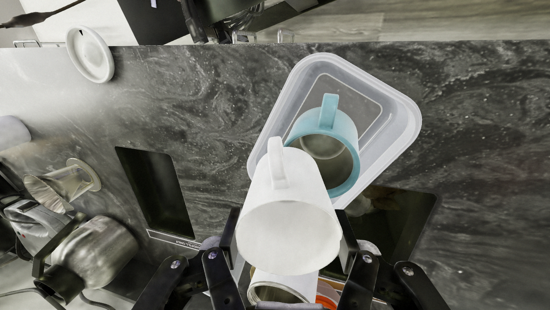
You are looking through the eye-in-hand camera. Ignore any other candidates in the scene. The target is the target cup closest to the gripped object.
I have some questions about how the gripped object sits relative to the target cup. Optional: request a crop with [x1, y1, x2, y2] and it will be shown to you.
[190, 60, 380, 250]
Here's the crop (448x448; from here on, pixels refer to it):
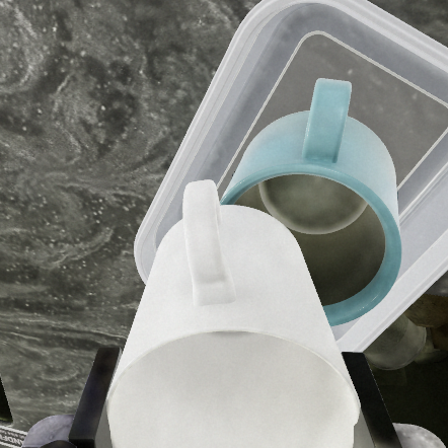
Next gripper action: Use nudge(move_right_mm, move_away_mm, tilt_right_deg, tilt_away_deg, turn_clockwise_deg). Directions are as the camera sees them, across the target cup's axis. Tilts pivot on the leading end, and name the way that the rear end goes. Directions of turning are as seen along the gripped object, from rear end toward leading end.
nudge(26.5, -14.5, -13, 5, 0)
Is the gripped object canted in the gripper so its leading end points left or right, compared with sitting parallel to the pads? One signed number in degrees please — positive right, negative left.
0
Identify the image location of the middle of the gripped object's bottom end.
(228, 272)
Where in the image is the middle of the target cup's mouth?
(299, 254)
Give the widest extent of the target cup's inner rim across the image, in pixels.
179
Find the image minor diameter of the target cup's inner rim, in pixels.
148
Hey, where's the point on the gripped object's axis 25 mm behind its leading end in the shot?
(229, 306)
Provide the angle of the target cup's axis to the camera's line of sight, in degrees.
32
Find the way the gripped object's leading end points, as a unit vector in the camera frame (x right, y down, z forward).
[0.04, -0.45, 0.89]
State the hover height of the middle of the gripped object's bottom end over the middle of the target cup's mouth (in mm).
8.7
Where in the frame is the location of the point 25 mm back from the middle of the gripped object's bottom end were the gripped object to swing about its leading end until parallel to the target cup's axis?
(213, 306)
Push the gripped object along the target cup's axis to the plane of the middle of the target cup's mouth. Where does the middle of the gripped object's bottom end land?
(233, 261)
